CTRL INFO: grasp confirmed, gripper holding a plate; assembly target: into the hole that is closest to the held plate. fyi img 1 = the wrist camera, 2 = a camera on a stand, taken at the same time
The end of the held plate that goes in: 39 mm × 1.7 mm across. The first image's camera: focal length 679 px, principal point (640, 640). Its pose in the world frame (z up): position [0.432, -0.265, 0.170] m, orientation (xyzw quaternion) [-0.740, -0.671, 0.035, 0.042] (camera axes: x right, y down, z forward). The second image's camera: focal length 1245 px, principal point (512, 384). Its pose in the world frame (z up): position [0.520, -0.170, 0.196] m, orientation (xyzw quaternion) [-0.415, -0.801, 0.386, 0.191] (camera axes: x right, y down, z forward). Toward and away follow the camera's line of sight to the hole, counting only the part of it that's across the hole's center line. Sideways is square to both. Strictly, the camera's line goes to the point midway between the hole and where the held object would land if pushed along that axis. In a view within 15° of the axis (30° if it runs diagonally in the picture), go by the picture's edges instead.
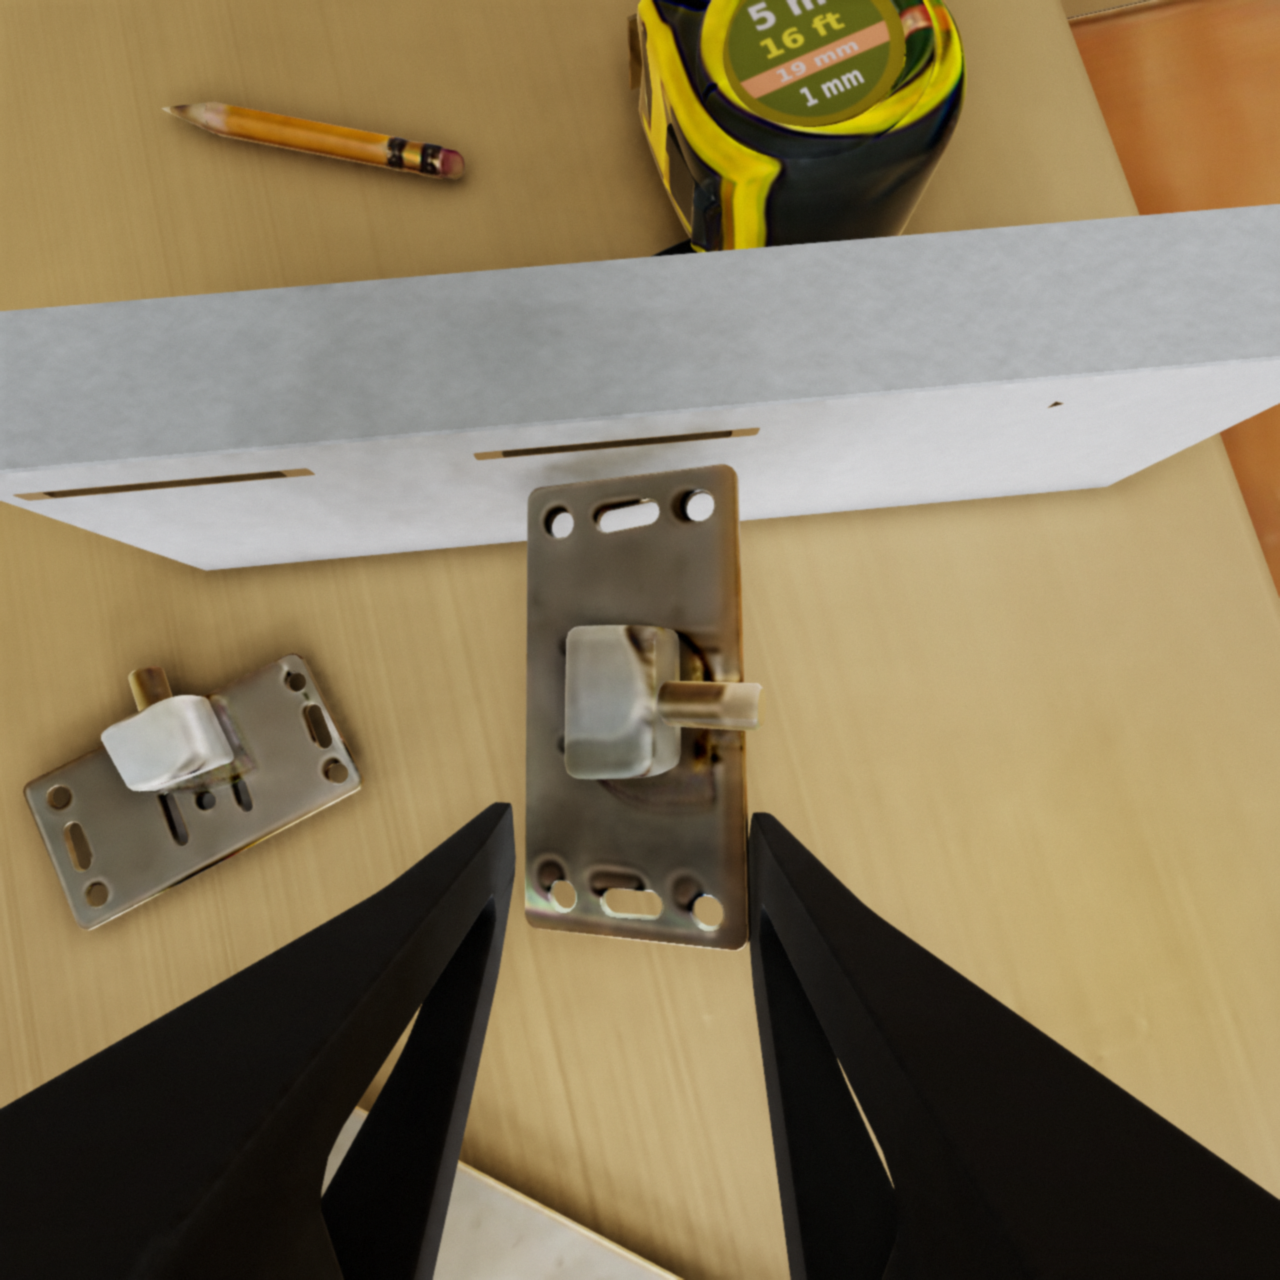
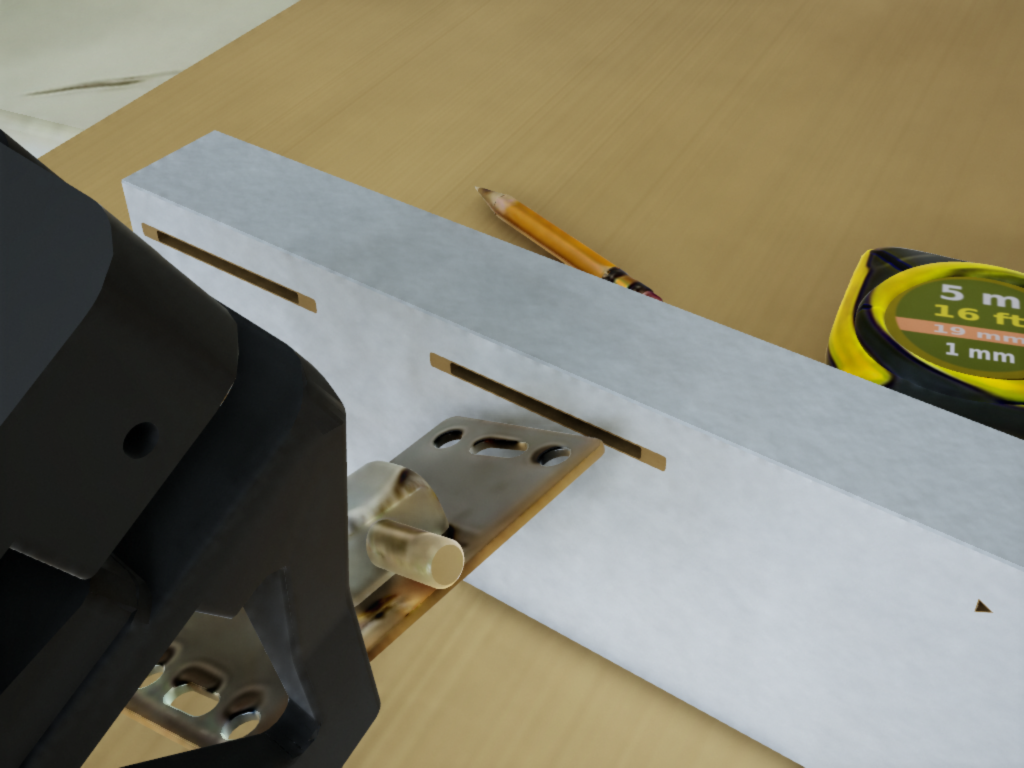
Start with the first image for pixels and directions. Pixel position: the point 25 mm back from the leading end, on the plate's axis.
(627, 619)
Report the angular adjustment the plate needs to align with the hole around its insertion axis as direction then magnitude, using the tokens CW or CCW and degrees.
CW 23.0
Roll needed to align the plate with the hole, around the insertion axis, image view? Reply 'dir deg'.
cw 23.0
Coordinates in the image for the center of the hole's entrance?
(617, 444)
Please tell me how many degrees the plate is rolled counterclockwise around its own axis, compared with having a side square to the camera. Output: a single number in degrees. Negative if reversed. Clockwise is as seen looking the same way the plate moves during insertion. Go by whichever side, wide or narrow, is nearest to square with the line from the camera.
23.2
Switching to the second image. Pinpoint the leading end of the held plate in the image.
(526, 428)
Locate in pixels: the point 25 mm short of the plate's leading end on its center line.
(425, 511)
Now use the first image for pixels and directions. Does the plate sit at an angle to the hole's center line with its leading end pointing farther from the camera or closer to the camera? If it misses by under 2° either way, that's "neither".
neither
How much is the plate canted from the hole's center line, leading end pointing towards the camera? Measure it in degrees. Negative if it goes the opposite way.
1.3
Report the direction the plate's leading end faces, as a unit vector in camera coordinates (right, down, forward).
[-0.01, -1.00, 0.09]
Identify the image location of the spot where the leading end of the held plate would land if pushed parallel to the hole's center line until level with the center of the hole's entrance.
(622, 443)
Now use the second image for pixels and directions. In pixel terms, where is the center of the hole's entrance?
(541, 408)
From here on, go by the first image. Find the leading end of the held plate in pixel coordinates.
(625, 475)
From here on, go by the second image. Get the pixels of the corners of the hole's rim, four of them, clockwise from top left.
(450, 361), (641, 447), (640, 459), (450, 373)
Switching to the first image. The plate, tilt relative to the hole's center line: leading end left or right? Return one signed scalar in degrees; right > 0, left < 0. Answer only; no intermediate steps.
4.8
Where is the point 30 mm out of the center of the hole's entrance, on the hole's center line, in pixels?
(634, 614)
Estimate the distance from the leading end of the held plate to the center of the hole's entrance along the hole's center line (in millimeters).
5.7
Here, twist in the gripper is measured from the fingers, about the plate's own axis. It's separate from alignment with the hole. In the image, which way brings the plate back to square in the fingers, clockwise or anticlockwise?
clockwise
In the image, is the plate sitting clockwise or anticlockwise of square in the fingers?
anticlockwise
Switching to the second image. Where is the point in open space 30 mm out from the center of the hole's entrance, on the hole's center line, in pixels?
(433, 509)
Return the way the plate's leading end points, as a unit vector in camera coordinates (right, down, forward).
[0.65, -0.50, 0.57]
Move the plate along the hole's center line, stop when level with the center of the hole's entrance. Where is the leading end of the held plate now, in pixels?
(545, 410)
